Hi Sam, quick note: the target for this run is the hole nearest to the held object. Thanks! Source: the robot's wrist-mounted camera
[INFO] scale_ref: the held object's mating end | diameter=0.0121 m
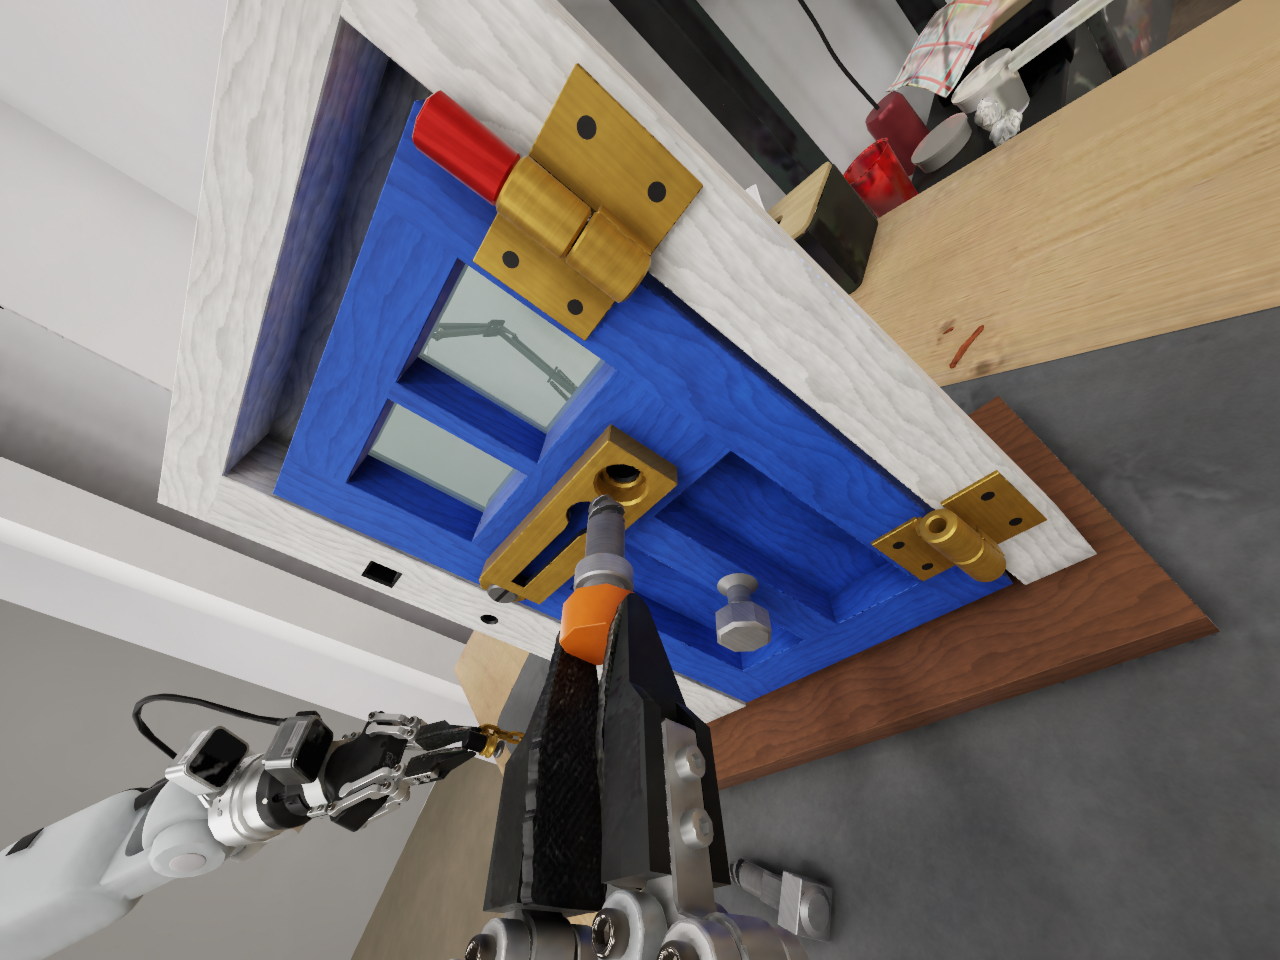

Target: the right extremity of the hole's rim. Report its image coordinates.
(646, 488)

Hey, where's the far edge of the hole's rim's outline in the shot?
(618, 503)

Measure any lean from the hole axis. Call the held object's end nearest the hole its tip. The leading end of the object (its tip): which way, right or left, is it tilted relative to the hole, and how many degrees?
Left, 3.9°

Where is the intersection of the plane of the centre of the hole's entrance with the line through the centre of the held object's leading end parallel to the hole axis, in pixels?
(609, 482)

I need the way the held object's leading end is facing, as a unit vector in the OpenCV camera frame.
[-0.02, -0.68, 0.74]

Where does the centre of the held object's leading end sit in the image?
(607, 495)

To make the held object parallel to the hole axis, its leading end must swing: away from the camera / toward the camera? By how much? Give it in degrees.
Away, 0.7°

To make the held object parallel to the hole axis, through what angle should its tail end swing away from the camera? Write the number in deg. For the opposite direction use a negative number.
-0.7

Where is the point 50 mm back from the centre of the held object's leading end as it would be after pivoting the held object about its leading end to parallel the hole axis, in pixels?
(589, 625)

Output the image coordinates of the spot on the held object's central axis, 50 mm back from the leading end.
(602, 627)

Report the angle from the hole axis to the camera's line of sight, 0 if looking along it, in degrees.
42.1°
